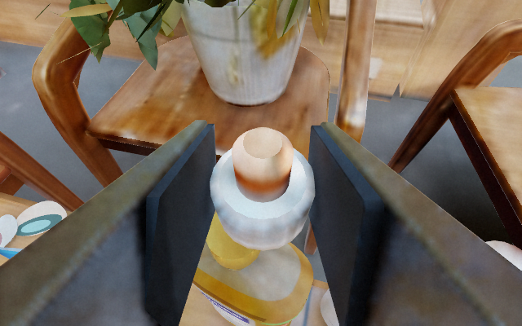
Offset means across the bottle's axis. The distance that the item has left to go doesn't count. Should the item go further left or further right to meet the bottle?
left

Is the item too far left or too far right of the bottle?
right

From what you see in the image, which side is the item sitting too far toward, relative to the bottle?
The right

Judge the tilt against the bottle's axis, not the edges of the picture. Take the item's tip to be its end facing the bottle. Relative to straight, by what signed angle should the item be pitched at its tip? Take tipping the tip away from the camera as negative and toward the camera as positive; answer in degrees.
+3°

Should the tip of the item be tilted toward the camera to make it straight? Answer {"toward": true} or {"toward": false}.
{"toward": true}

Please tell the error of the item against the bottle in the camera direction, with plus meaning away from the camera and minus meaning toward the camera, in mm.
-5.4 mm
